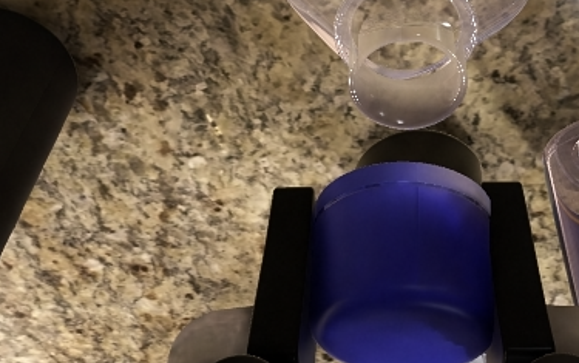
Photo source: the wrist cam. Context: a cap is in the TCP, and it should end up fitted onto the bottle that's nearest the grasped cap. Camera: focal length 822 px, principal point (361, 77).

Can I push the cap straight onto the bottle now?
No. Swing the cap's back end 12 degrees towards the camera, pivoting on its leading end. Shift the cap 1.7 mm right. Then guide it straight on.
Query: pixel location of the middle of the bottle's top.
(407, 83)
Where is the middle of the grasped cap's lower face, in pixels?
(403, 212)
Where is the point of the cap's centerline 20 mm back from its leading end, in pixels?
(403, 321)
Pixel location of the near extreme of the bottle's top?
(405, 33)
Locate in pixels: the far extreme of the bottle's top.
(409, 129)
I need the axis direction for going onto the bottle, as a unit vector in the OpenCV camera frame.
[0.02, -0.60, 0.80]
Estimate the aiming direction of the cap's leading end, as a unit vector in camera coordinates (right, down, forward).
[0.03, -0.75, 0.67]
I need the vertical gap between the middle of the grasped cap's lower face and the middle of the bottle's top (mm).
37.6 mm
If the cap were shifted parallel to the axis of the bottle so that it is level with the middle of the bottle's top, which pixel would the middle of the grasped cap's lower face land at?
(399, 82)
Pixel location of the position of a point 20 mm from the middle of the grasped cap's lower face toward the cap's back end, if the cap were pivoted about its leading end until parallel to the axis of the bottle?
(405, 307)
